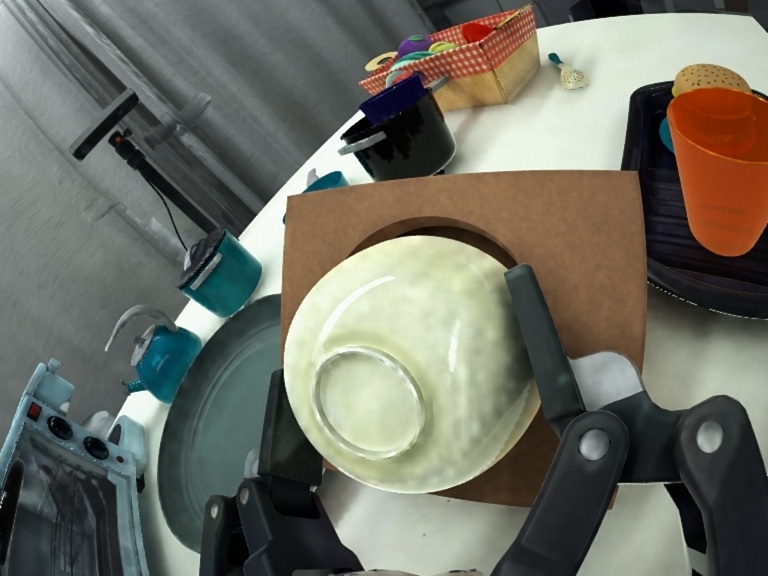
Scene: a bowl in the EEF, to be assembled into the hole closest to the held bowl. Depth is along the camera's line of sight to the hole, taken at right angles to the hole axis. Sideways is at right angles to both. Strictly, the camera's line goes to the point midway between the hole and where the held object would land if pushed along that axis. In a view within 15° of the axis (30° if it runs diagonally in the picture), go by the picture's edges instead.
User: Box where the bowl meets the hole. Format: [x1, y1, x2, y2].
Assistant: [230, 166, 640, 576]
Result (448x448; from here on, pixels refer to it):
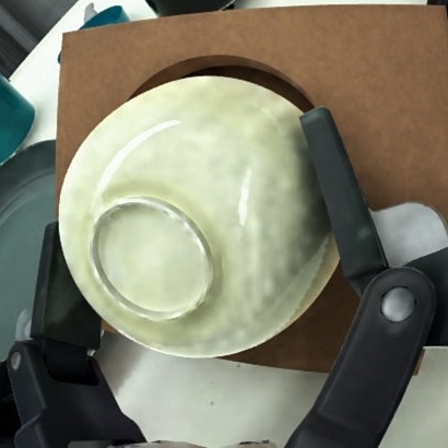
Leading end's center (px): (205, 213)
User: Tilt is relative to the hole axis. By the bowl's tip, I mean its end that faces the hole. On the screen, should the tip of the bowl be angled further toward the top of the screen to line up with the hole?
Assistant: No
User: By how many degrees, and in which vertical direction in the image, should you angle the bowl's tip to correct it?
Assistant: 5° down
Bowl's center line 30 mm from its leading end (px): (160, 250)
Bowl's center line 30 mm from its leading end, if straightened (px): (163, 236)
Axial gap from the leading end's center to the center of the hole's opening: 15.1 mm
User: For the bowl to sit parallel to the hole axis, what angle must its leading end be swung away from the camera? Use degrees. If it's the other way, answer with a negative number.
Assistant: +4
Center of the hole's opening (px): (210, 176)
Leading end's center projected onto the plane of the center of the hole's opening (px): (219, 206)
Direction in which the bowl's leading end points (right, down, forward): [0.42, -0.08, 0.90]
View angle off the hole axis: 18°
